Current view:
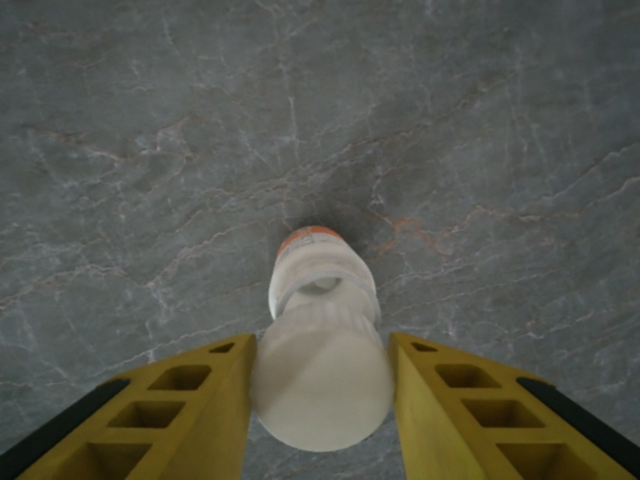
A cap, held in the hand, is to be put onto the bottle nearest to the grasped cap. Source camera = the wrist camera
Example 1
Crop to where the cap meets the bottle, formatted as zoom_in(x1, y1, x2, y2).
zoom_in(150, 170, 460, 480)
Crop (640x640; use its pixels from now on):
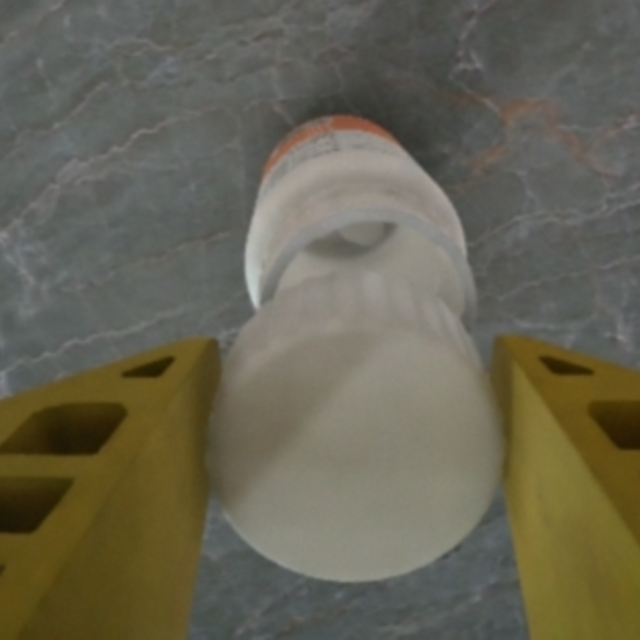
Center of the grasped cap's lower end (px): (353, 392)
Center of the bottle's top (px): (370, 314)
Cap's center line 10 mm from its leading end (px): (355, 434)
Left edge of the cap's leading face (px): (224, 414)
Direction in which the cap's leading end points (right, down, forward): [-0.02, -0.19, 0.98]
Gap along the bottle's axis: 2.7 mm
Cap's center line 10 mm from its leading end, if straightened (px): (358, 433)
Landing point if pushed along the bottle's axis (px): (352, 383)
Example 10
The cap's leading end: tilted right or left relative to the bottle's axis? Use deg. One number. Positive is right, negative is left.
3
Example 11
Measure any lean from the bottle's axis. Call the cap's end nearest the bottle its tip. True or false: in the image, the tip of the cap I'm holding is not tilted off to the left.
True
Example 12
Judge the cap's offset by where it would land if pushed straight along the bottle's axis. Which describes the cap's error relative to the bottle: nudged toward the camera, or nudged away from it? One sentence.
It's nudged away from the camera.
